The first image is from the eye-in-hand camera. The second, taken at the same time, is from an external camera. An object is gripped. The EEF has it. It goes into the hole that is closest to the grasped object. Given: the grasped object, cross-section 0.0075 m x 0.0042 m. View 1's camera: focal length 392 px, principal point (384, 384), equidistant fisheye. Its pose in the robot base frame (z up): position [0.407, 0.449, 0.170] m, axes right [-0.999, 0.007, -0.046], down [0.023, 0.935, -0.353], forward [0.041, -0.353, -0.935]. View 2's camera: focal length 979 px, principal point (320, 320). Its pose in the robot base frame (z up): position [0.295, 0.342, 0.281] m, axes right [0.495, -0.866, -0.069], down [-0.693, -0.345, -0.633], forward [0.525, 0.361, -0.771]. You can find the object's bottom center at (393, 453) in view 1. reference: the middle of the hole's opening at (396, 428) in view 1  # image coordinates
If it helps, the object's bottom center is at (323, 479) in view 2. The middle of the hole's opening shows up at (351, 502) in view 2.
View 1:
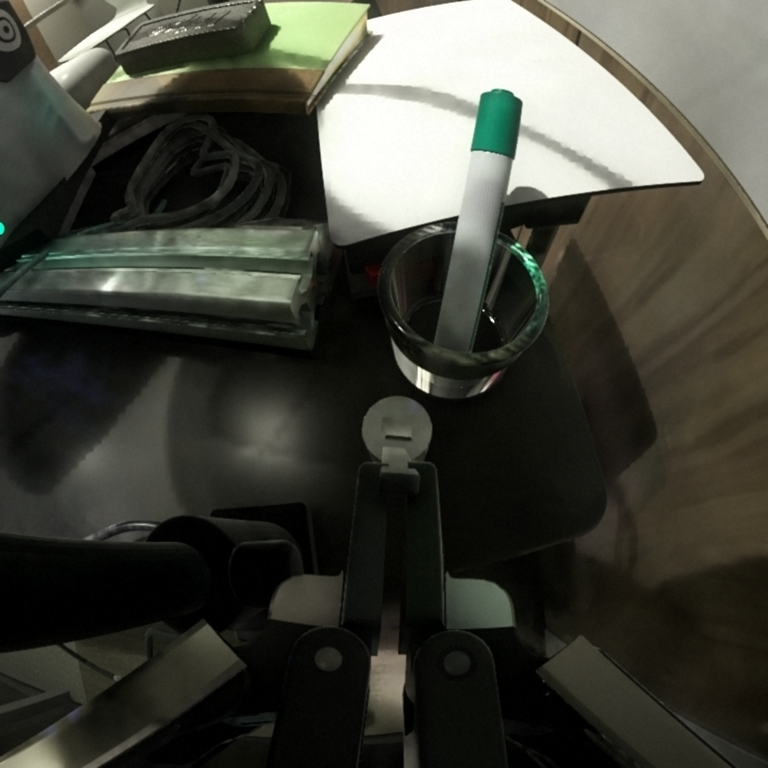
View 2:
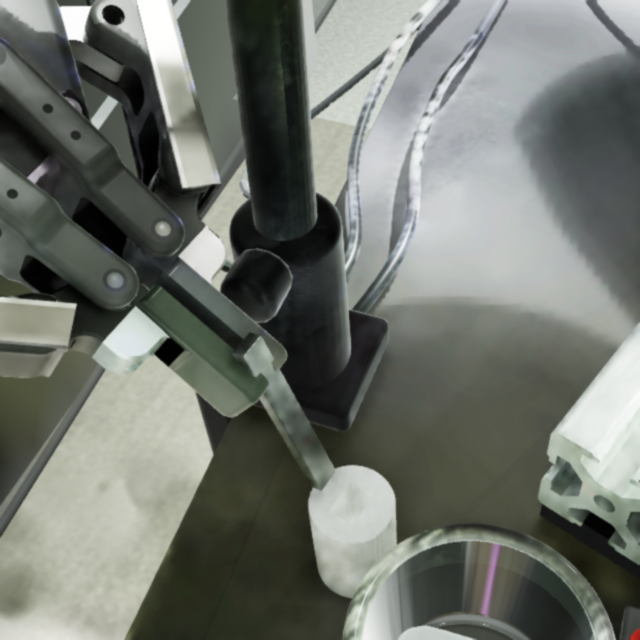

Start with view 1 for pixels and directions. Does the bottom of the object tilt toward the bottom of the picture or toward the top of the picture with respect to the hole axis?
up
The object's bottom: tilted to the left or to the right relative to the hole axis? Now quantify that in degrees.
left, 2.3°
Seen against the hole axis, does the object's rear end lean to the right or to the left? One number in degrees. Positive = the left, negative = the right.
-2.3
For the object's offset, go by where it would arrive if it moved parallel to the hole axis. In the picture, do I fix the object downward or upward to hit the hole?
Fix it upward in the picture.
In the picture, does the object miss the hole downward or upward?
It misses downward in the picture.
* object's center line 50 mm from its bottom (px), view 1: (398, 477)
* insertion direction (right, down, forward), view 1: [0.05, 0.35, 0.93]
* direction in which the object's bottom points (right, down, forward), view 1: [0.00, 0.08, 1.00]
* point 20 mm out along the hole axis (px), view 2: (348, 465)
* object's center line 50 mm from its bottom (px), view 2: (258, 364)
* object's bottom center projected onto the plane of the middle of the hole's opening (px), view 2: (324, 485)
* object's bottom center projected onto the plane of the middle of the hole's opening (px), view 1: (393, 455)
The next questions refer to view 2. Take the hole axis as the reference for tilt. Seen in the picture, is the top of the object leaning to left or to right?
left
